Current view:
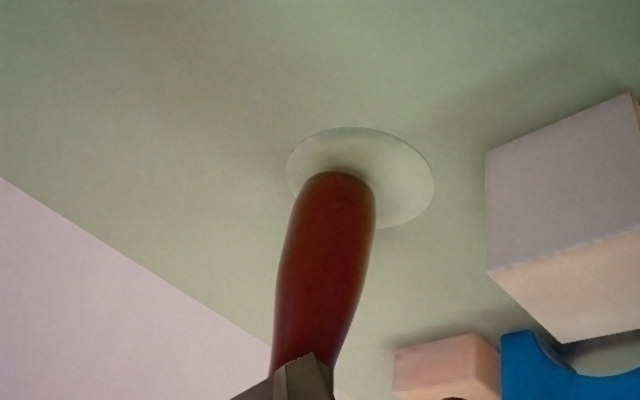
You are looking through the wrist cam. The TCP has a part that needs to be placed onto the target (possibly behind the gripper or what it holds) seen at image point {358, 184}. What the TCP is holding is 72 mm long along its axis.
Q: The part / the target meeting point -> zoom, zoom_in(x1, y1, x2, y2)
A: zoom_in(190, 20, 570, 400)
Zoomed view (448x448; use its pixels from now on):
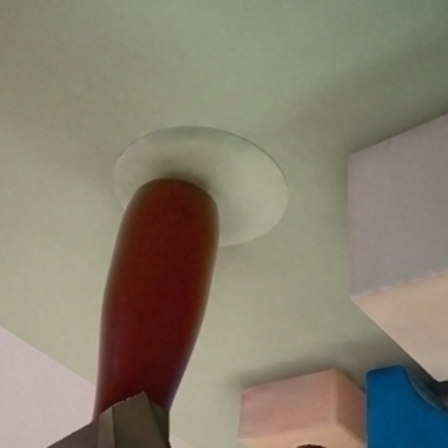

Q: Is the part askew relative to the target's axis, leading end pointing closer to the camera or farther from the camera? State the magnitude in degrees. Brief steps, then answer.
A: Leading end at [175, 206]
30 mm back along its center line: [146, 340]
If it were straight, that would be at [148, 343]
The difference has a component of 2.3 px closer to the camera
At about 2.94 px/mm, that's 2.3 / 2.94 = 0.8 mm
Its back end leans asin(0.8 / 30) = 2° that way, so its leading end points farther from the camera
So: 2° farther

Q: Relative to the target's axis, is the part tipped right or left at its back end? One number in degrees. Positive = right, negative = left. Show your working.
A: Leading end at [175, 206]
30 mm back along its center line: [146, 340]
If it were straight, that would be at [148, 343]
The difference has a component of 3.2 px left
At about 6.04 px/mm, that's 3.2 / 6.04 = 0.5 mm
Its back end leans asin(0.5 / 30) = 1° that way, so its leading end points right
So: -1

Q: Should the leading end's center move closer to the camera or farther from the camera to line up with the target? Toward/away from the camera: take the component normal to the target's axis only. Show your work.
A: Leading end at [175, 206], target at [198, 193]
Gap along the axis ≈ 3.1 mm
Pushed straight on, it lands at [177, 194]
Its miss has a component of 5.0 px farther from the camera
Scale that way ≈ 3.37 px/mm
Offset = 5.0 / 3.37 = 1.5 mm
So: closer

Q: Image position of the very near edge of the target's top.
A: [211, 130]

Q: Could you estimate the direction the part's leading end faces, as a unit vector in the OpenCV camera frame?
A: [0.18, -0.74, 0.65]
